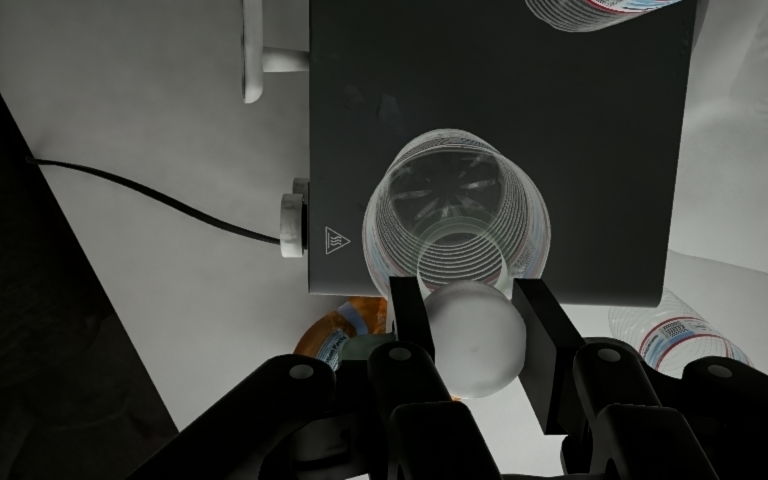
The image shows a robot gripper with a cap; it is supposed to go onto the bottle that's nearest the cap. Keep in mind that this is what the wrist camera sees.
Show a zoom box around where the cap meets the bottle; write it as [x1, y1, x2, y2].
[320, 140, 650, 470]
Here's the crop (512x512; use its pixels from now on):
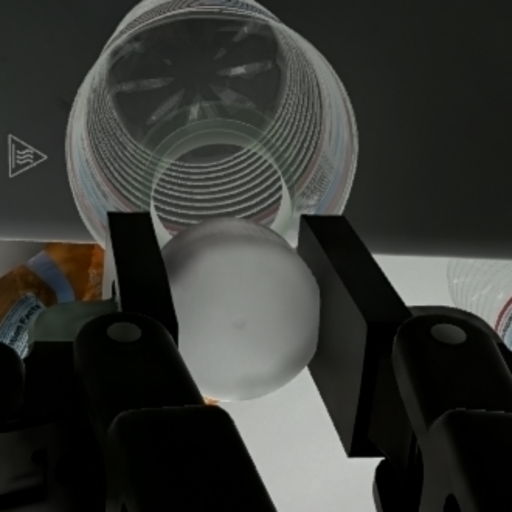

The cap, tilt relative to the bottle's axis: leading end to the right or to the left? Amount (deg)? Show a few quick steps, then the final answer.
Leading end at (225, 299)
10 mm back along its center line: (237, 319)
If it were straight, that would be at (228, 322)
The difference has a component of 9.3 px to the right
At about 6.63 px/mm, that's 9.3 / 6.63 = 1.4 mm
Its rear end leans asin(1.4 / 10) = 8° that way, so its leading end points to the left
Answer: 8° left

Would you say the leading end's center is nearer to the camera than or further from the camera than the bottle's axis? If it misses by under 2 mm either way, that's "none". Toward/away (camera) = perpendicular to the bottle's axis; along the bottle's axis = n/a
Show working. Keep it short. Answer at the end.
Leading end at (225, 299), bottle at (217, 195)
Gap along the axis ≈ 22.8 mm
Pushed straight on, it lands at (219, 255)
Its miss has a component of 59.0 px further from the camera
Scale that way ≈ 5.28 px/mm
Offset = 59.0 / 5.28 = 11.2 mm
Answer: further

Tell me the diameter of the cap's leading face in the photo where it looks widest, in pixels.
168

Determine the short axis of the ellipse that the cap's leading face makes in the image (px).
159

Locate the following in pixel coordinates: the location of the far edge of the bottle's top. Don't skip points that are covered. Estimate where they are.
(227, 269)

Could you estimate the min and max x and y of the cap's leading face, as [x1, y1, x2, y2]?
[141, 217, 308, 378]

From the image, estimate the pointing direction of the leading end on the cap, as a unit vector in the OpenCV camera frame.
[-0.06, -0.17, 0.98]

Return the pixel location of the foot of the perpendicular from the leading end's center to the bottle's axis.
(223, 232)
